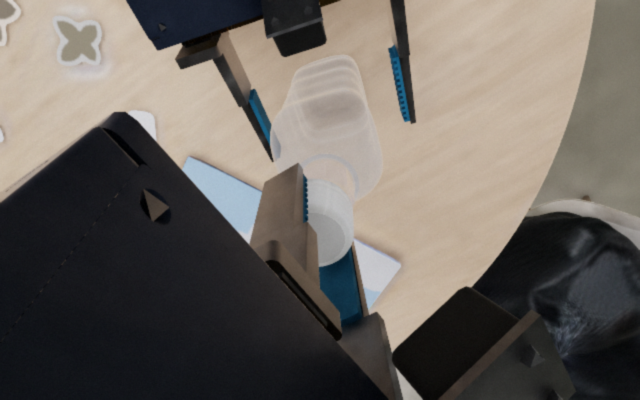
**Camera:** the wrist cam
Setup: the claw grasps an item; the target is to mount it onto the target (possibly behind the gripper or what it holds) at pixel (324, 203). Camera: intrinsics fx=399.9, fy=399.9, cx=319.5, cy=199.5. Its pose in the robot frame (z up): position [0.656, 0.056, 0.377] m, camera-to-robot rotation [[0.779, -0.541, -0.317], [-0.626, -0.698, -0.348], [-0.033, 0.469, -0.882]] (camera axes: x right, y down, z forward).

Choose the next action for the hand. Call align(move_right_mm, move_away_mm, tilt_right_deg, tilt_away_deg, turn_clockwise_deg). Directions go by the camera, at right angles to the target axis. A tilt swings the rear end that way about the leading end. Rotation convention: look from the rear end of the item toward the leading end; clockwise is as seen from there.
align(3.8, -0.4, 1, -6, 0)

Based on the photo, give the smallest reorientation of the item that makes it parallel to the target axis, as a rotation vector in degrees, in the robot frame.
[-4, 4, 0]

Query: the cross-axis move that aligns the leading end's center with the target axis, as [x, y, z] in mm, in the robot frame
[3.1, -2.3, 0.0]

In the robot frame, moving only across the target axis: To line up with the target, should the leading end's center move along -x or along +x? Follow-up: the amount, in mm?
+x, 3.1 mm

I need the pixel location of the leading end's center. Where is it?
[315, 207]

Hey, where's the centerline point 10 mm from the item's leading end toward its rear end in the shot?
[313, 221]

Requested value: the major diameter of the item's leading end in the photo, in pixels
72 px

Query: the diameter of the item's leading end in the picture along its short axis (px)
59 px

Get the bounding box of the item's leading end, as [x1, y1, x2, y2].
[279, 176, 351, 235]

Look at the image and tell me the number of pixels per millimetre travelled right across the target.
2.2

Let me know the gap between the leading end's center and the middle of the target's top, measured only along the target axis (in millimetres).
4.3 mm

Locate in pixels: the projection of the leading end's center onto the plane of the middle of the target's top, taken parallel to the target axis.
[315, 203]
